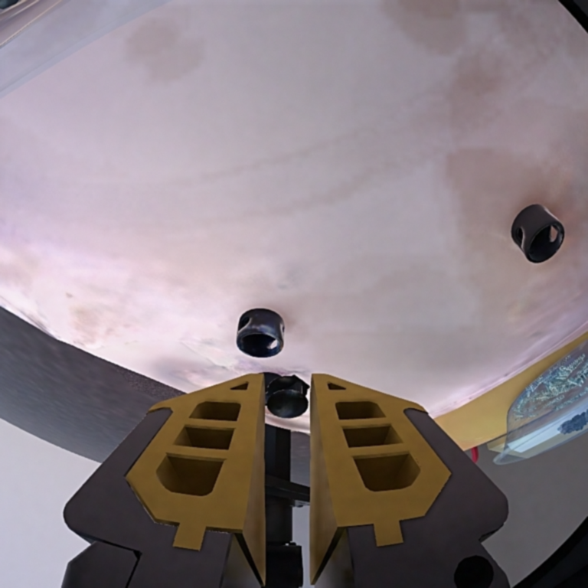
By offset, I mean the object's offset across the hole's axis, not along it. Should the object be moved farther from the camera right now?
No
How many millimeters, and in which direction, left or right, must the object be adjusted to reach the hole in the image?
10.0 mm, left
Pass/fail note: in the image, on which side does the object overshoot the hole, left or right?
Right
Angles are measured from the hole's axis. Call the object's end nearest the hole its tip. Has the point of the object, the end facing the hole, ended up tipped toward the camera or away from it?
Away from it
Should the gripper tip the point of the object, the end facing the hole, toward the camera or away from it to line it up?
Toward the camera
